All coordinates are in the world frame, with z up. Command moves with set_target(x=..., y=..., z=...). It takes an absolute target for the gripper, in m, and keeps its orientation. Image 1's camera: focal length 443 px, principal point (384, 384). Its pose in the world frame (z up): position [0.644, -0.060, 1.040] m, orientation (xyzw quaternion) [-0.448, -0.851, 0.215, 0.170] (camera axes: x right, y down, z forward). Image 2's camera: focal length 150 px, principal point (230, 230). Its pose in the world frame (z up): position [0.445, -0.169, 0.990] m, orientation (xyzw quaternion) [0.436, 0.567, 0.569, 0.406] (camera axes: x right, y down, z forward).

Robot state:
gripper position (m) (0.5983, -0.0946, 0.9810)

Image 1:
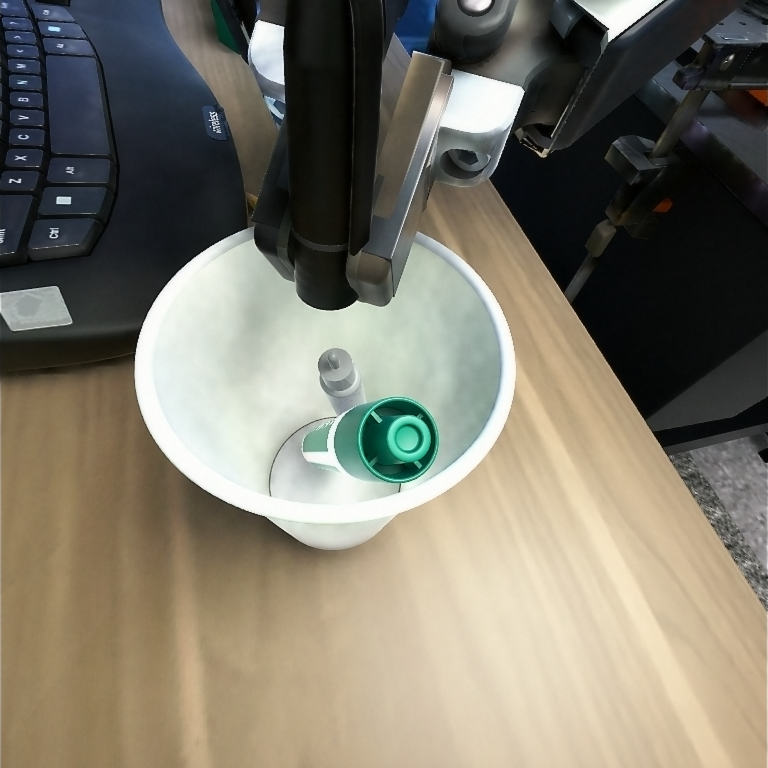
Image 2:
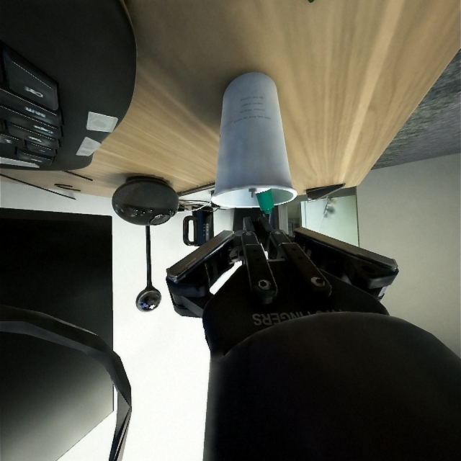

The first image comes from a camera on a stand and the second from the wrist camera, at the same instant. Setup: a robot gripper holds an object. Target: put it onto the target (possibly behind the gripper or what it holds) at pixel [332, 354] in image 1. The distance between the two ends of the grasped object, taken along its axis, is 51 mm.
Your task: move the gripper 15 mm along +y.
set_target(x=0.5983, y=-0.0796, z=0.9810)

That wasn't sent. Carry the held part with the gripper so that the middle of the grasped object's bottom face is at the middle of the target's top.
set_target(x=0.5954, y=-0.0959, z=0.9546)
